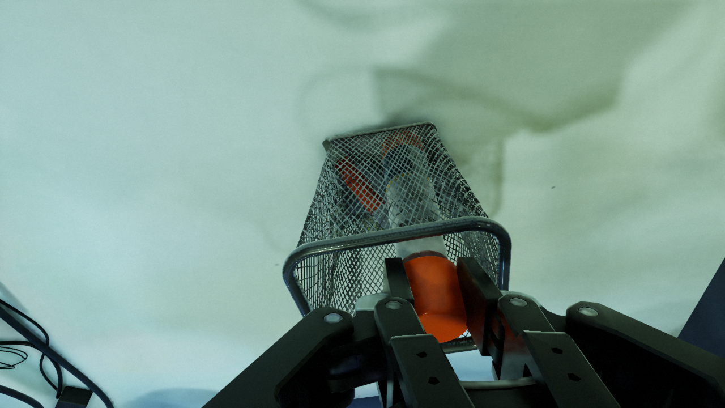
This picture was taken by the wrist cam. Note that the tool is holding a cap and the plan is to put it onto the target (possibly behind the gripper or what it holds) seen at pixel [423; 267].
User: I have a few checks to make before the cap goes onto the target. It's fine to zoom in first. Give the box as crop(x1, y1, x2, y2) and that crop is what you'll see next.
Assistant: crop(360, 210, 510, 360)
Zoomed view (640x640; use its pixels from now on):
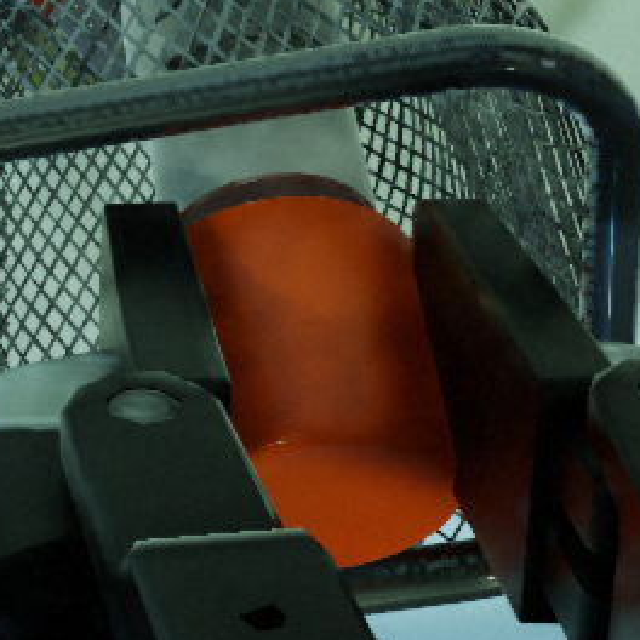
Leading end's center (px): (279, 276)
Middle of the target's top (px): (272, 245)
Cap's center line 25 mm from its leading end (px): (319, 507)
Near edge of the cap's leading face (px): (264, 197)
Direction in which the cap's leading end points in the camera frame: [-0.04, -0.72, 0.70]
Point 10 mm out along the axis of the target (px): (286, 321)
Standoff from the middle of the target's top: 10.1 mm
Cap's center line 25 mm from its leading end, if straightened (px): (320, 498)
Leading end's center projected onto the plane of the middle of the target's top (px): (264, 199)

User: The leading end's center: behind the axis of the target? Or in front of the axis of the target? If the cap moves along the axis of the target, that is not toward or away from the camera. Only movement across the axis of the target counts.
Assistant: In front

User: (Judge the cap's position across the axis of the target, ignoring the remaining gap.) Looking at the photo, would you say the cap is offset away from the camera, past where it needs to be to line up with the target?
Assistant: No

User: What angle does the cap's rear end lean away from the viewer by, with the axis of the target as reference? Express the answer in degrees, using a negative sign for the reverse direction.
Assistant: 4

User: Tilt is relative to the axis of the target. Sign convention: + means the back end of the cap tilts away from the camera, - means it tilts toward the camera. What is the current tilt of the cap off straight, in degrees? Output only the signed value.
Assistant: +4
